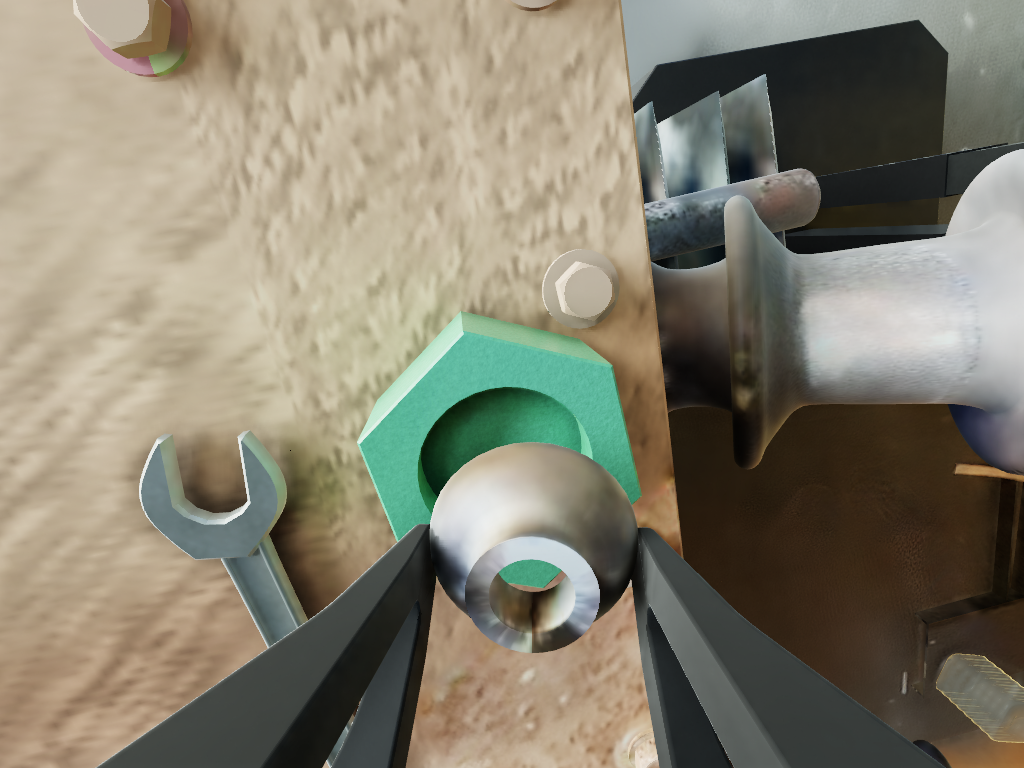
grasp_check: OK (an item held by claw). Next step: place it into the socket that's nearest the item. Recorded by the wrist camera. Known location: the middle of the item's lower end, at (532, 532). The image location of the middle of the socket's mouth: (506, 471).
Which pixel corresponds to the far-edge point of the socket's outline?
(525, 545)
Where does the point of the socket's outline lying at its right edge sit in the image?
(591, 449)
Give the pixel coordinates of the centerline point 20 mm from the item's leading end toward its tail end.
(531, 595)
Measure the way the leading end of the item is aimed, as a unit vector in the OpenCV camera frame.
[0.05, -0.26, 0.96]
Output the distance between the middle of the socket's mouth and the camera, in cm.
13.0 cm
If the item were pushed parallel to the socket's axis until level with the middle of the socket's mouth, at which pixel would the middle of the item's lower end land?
(519, 481)
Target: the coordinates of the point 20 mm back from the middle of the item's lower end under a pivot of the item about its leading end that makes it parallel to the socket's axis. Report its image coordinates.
(550, 596)
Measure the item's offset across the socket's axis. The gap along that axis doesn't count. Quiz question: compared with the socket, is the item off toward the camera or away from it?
Away from it
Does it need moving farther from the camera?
No.
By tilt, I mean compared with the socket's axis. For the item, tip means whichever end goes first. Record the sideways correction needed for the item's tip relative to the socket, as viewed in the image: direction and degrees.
Left, 8.7°
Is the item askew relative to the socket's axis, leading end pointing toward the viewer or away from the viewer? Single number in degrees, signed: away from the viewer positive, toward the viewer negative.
+2.6
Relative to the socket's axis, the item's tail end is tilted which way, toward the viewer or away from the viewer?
Toward
